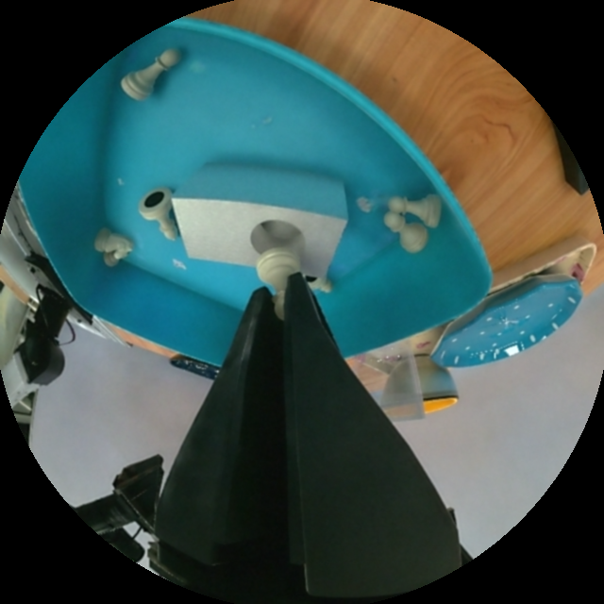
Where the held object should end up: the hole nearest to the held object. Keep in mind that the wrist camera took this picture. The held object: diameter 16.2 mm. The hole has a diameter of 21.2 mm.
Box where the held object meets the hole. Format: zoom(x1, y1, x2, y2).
zoom(220, 140, 360, 280)
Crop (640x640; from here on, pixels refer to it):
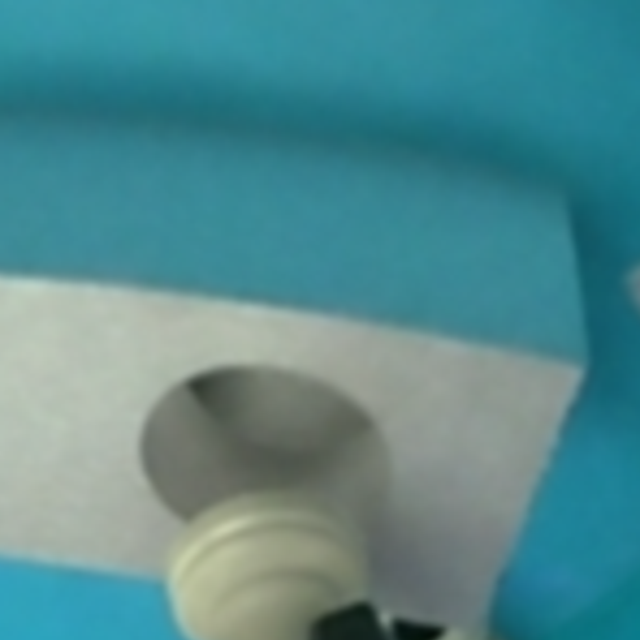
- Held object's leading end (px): (264, 558)
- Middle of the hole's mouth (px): (264, 466)
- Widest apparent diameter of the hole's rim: 256 px
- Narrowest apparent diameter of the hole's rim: 185 px
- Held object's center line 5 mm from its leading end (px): (274, 603)
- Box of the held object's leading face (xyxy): [166, 487, 360, 619]
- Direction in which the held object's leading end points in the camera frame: [-0.22, -0.84, 0.50]
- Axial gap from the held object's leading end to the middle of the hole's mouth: 5.6 mm
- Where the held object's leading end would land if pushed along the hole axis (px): (274, 511)
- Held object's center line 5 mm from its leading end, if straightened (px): (254, 603)

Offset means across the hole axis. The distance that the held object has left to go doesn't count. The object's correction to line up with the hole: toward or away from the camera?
Toward

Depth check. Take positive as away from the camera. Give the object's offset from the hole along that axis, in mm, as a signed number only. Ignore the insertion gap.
+5.0

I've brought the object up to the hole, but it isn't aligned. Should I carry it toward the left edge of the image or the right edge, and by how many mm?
The left edge, 1.7 mm

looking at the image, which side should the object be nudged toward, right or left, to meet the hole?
left
